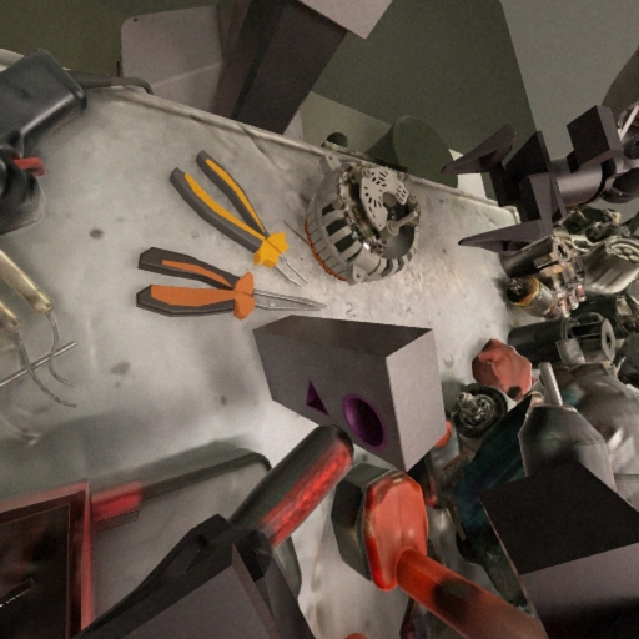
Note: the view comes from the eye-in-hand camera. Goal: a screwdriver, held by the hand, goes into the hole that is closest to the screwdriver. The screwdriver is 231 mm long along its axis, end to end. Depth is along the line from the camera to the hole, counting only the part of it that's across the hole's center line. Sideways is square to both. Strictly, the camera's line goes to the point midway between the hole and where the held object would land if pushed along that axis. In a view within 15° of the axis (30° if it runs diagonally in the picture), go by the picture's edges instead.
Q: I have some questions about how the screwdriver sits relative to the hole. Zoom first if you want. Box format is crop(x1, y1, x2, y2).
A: crop(220, 360, 420, 560)
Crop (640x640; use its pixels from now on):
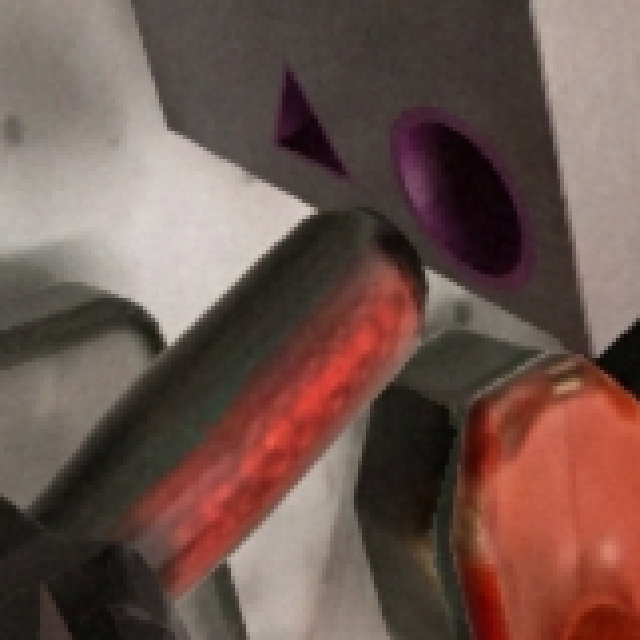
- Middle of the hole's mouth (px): (459, 198)
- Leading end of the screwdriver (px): (386, 251)
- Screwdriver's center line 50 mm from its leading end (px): (192, 469)
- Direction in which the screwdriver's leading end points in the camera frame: [0.64, -0.43, 0.64]
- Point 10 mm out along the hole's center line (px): (424, 224)
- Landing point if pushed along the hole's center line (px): (465, 193)

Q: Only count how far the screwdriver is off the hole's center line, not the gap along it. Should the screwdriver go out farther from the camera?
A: Yes

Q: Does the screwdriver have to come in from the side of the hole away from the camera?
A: No

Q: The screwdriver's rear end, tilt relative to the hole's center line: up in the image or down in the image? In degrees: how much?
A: Down, 10°

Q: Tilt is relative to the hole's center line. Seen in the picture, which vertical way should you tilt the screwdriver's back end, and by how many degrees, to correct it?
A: Up, 10°
